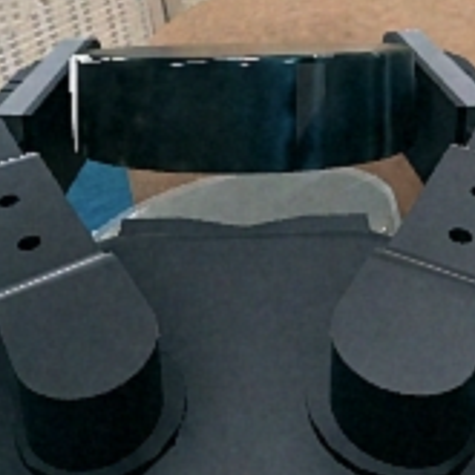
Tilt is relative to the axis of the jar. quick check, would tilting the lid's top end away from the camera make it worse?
yes
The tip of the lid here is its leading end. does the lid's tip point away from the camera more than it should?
no
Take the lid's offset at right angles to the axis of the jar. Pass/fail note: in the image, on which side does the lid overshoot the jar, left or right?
Right
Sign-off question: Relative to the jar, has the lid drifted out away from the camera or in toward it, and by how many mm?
Out away from the camera, 11.5 mm
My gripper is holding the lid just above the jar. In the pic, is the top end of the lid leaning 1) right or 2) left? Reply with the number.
1
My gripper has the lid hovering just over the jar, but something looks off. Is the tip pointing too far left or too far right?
Too far left.
